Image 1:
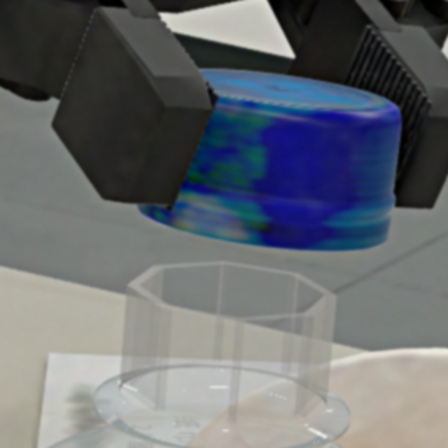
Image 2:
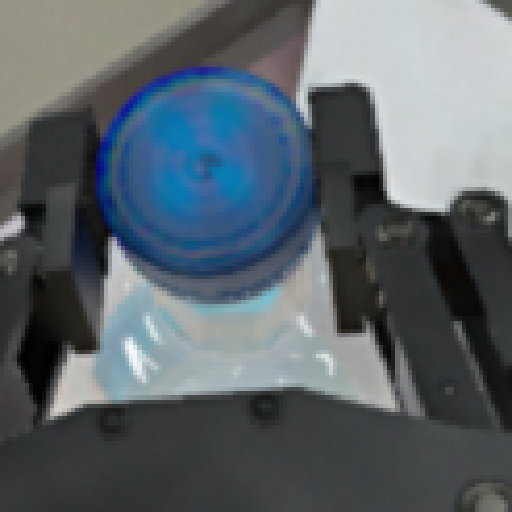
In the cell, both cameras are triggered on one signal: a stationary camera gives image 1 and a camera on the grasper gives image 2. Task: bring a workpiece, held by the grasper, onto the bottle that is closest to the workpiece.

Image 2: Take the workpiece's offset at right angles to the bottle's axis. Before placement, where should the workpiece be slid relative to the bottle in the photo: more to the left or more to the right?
It should be slid more to the right.

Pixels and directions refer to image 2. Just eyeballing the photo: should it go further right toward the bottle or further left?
It should go further right.

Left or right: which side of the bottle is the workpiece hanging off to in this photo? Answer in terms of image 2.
left

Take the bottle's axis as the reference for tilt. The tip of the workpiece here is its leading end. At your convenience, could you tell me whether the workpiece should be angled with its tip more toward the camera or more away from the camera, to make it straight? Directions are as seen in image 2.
Toward

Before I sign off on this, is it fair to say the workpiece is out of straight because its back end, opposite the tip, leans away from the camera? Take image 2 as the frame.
No

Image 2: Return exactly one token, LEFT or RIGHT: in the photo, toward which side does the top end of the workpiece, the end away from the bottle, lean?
LEFT

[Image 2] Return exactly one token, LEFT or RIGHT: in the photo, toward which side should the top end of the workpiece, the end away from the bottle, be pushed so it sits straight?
RIGHT

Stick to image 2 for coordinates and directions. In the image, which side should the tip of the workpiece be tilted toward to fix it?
Left

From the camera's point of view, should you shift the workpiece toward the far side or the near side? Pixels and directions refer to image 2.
The near side

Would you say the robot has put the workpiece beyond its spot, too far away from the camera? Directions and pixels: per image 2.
Yes
